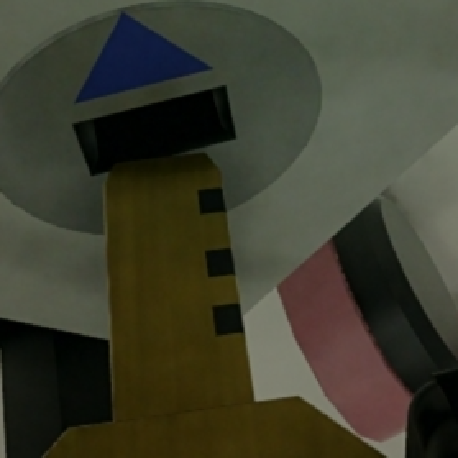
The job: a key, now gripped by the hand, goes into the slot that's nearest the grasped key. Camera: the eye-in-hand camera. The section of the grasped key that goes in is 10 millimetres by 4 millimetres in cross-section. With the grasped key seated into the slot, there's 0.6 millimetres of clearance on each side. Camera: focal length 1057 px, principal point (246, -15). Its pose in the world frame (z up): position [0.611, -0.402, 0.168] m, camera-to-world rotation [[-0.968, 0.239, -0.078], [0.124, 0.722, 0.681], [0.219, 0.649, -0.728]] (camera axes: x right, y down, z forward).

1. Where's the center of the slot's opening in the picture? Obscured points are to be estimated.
(157, 131)
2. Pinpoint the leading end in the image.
(160, 163)
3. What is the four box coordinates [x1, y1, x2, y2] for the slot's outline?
[81, 91, 228, 170]
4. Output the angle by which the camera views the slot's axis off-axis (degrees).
50 degrees
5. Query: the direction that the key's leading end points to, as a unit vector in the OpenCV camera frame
[-0.14, -0.65, 0.75]
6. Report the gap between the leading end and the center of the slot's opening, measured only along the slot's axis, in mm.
1 mm
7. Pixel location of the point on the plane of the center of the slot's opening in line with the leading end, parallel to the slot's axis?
(158, 150)
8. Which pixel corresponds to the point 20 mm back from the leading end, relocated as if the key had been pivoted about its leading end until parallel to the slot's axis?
(204, 371)
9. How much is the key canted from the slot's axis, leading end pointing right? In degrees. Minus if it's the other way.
5
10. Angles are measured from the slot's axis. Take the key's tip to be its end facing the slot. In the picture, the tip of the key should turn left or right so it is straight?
left
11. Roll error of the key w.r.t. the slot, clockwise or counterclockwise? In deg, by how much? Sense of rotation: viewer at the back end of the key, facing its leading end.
clockwise, 6 degrees
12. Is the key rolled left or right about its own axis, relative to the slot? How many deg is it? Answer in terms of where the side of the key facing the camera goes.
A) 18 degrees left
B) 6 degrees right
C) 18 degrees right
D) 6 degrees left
B
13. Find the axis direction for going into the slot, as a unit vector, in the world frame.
[0.00, 0.00, -1.00]
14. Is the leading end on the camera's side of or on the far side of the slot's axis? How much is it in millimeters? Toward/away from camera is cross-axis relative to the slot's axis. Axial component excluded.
far side, 3 mm
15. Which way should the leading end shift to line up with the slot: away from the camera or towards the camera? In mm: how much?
towards, 3 mm
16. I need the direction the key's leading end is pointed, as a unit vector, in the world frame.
[-0.08, 0.02, -1.00]
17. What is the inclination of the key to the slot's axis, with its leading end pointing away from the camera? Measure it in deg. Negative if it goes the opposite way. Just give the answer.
1
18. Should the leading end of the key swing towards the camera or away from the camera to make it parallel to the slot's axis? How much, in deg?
towards, 1 degree
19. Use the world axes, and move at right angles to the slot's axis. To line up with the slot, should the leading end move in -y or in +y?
-y
